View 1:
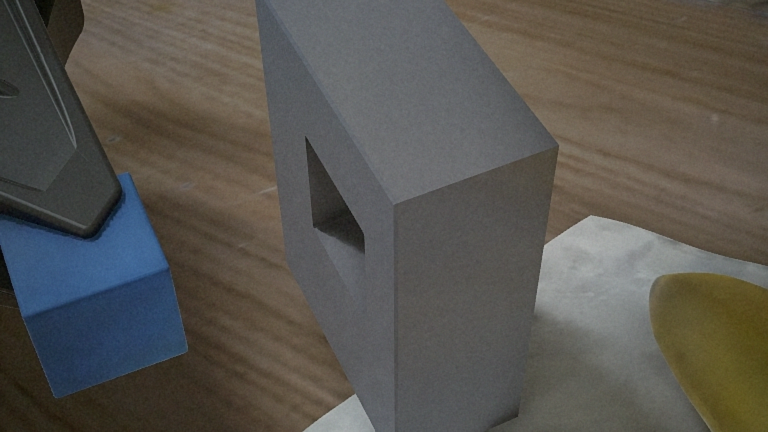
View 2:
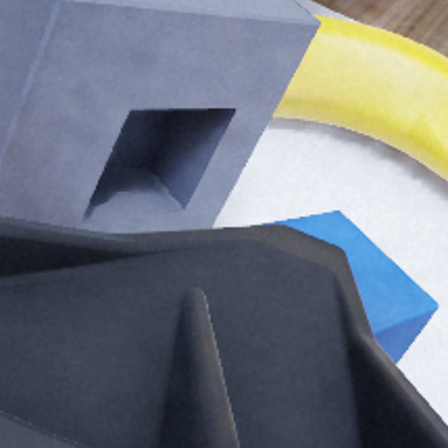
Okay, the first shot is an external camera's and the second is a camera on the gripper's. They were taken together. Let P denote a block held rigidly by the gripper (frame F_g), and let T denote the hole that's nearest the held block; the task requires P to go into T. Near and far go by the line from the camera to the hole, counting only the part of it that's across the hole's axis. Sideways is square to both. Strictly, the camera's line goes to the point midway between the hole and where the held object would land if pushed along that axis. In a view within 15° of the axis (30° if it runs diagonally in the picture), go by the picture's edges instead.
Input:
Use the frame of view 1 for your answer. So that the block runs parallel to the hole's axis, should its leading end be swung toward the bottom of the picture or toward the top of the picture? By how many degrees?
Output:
1 degree up

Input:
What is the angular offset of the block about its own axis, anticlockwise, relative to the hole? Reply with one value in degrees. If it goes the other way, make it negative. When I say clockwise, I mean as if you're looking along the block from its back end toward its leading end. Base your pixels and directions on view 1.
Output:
0

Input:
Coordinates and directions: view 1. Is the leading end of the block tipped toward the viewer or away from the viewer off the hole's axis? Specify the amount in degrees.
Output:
0 degrees
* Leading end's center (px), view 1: [159, 262]
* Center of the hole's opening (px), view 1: [336, 230]
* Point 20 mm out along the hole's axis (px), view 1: [240, 264]
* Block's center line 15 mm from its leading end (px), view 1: [80, 288]
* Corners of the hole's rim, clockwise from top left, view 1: [304, 134], [364, 234], [367, 324], [313, 227]
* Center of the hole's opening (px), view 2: [159, 165]
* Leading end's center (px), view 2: [259, 272]
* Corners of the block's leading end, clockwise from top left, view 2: [237, 225], [339, 207], [277, 310], [175, 337]
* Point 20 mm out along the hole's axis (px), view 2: [218, 232]
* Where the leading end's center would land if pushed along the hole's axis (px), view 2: [151, 150]
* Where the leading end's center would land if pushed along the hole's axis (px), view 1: [327, 202]
